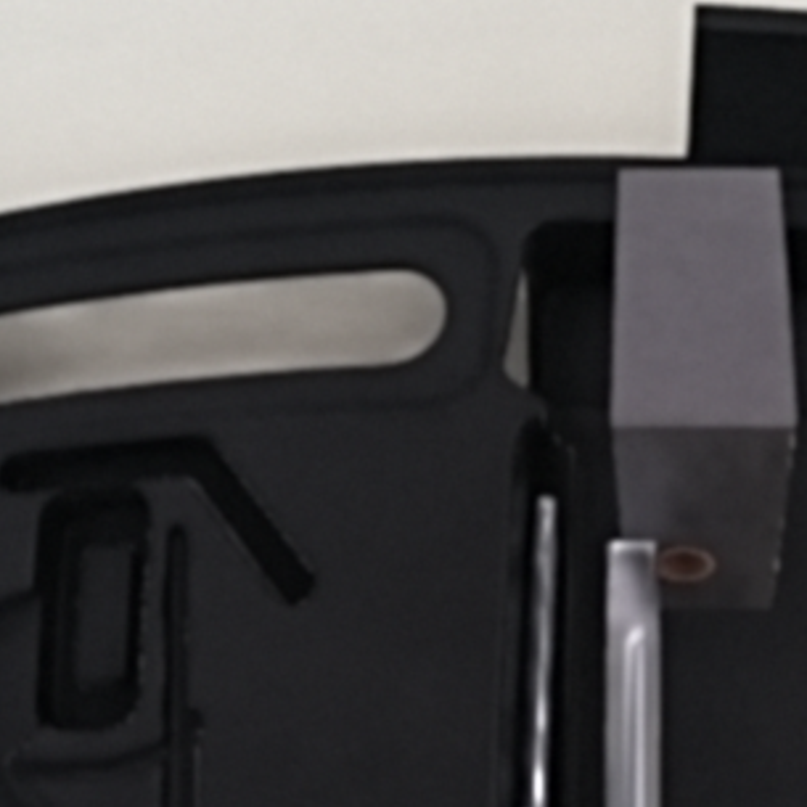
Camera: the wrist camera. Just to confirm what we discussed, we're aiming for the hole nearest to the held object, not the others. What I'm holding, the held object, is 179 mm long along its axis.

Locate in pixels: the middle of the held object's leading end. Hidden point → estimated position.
(633, 544)
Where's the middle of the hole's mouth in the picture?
(683, 564)
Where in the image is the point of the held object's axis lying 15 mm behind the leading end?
(632, 683)
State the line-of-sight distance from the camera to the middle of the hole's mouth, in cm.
13.5 cm
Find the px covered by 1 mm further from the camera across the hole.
4.8
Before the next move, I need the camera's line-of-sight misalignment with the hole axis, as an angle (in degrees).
59
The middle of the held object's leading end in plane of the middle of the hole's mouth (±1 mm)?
Yes
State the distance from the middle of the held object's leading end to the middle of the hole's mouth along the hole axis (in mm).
0.5
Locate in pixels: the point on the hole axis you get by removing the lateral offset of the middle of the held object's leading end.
(683, 568)
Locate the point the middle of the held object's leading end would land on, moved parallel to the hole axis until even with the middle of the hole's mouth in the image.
(633, 540)
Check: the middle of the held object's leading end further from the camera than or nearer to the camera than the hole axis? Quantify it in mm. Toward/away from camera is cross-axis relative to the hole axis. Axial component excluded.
4.8 mm nearer
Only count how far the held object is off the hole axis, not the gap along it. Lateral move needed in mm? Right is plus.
5.2 mm
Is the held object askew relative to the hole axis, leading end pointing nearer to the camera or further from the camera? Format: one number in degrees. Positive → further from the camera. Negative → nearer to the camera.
-10
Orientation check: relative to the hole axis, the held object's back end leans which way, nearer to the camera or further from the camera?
Further
